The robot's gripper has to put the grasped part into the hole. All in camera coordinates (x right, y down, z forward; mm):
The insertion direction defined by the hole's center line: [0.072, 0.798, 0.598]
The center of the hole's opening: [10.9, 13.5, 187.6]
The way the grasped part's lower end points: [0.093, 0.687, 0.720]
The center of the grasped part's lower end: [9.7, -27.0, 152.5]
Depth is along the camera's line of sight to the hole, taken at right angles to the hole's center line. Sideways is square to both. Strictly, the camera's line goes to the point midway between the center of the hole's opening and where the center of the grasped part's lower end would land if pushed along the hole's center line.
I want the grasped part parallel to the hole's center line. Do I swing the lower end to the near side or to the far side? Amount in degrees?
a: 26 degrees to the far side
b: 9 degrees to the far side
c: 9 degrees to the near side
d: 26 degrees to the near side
c

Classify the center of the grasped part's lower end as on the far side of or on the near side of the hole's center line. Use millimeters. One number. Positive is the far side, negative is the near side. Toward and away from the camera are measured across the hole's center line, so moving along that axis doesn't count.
-3.7

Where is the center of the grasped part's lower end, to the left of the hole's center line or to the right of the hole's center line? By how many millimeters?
Right, 2.8 mm

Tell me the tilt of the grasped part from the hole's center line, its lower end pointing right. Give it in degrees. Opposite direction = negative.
1
